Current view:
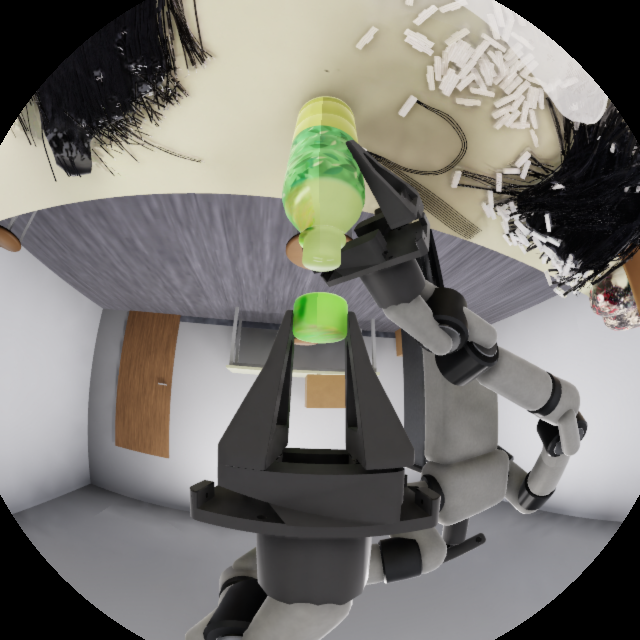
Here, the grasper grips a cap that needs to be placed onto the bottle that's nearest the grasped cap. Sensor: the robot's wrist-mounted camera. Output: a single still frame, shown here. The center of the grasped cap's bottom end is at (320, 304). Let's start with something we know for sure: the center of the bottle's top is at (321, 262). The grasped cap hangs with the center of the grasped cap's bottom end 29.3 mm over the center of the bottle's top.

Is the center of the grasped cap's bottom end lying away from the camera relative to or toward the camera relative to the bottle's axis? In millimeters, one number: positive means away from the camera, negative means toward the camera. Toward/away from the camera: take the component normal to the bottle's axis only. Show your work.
Leading end at (320, 304), bottle at (321, 262)
Gap along the axis ≈ 29.3 mm
Pushed straight on, it lands at (321, 259)
Its miss has a component of 2.8 px toward the camera
Scale that way ≈ 0.84 px/mm
Offset = 2.8 / 0.84 = 3.3 mm
Answer: -3.3
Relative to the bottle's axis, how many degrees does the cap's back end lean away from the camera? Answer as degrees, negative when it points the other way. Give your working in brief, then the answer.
If it were straight, the cap would be seen about 68° from end-on
It's seen about 65° from end-on
Its back end leans 68 - 65 = 3° toward the camera, so its leading end points away from the camera
Answer: -3
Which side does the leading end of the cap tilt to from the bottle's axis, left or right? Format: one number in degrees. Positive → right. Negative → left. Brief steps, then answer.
Leading end at (320, 304)
10 mm back along its center line: (320, 320)
If it were straight, that would be at (320, 321)
The difference has a component of 0.2 px left
At about 1.83 px/mm, that's 0.2 / 1.83 = 0.1 mm
Its back end leans asin(0.1 / 10) = 1° that way, so its leading end points right
Answer: 1
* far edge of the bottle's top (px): (321, 272)
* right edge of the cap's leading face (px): (347, 305)
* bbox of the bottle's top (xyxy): [302, 252, 341, 271]
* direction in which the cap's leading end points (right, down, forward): [0.03, -0.93, 0.37]
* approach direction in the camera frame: [0.02, -0.95, 0.31]
